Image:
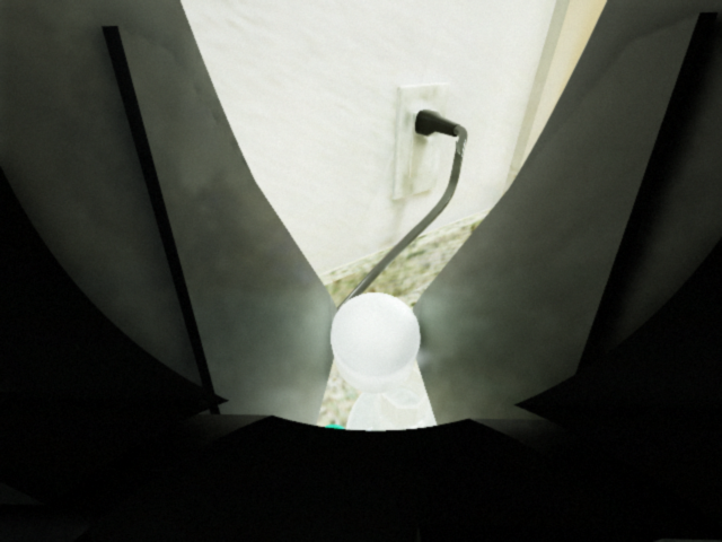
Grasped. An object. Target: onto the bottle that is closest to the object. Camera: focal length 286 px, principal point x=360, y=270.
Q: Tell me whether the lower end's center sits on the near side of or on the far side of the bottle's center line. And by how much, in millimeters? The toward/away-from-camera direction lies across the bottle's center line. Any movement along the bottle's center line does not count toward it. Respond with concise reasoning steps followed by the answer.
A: Lower end at x=374, y=351, bottle at x=404, y=385
Gap along the axis ≈ 37.4 mm
Pushed straight on, it lands at x=373, y=406
Its miss has a component of 24.8 px to the near side
Scale that way ≈ 2.06 px/mm
Offset = 24.8 / 2.06 = 12.0 mm
=> Near side, 12.0 mm
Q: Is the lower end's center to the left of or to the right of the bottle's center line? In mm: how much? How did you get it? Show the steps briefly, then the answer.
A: Lower end at x=374, y=351, bottle at x=404, y=385
Gap along the axis ≈ 37.4 mm
Pushed straight on, it lands at x=373, y=406
Its miss has a component of 29.2 px left
Scale that way ≈ 2.23 px/mm
Offset = 29.2 / 2.23 = 13.1 mm
=> Left, 13.1 mm
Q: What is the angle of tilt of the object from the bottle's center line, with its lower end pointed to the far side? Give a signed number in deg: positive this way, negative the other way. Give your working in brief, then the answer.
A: If it were straight, the object would be seen about 38° from end-on
It's seen about 20° from end-on
Its tail end leans 38 - 20 = 18° to the near side, so its lower end points to the far side
=> 18
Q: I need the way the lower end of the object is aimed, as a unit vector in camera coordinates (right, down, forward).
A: [0.02, 0.59, 0.81]
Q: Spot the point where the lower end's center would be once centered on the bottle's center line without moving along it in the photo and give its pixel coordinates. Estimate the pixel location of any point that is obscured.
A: x=411, y=330
